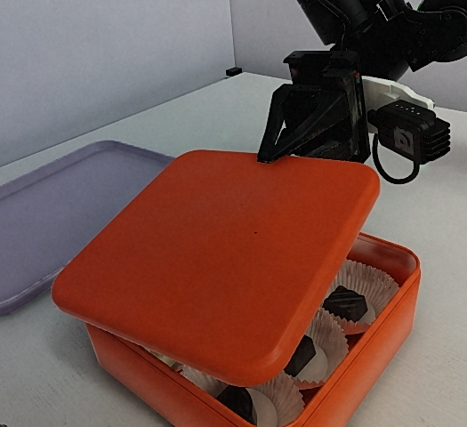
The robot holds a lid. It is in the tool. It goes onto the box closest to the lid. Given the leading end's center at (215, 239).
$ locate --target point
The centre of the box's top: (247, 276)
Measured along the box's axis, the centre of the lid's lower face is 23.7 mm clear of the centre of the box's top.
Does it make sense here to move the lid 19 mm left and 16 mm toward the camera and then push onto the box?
No. That move goes the wrong way. Swing the lid's rear end 10° right and 5° away from the camera, pivoting on its leading end. Roll it 8° clockwise, as seen from its rear end. Move the lid 19 mm right and 16 mm toward the camera. Then push it straight on.

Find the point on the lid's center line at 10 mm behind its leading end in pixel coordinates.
(211, 228)

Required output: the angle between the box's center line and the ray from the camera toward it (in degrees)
50°

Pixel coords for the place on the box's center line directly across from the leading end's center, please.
(244, 249)

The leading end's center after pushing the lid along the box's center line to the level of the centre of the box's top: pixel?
(219, 265)
